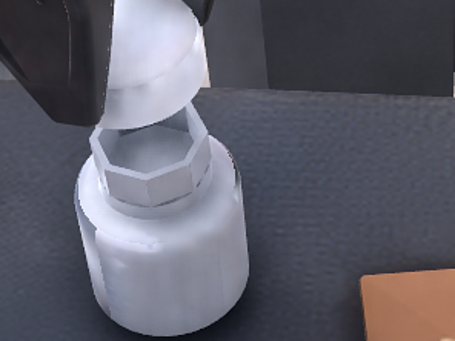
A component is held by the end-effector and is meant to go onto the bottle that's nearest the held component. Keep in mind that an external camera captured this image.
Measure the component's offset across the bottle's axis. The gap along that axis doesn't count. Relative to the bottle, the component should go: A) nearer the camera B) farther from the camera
A

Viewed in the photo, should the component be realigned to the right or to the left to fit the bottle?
Right

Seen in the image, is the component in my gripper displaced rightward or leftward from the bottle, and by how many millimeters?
Leftward, 1.1 mm

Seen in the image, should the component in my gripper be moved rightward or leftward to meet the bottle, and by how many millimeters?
Rightward, 1.1 mm
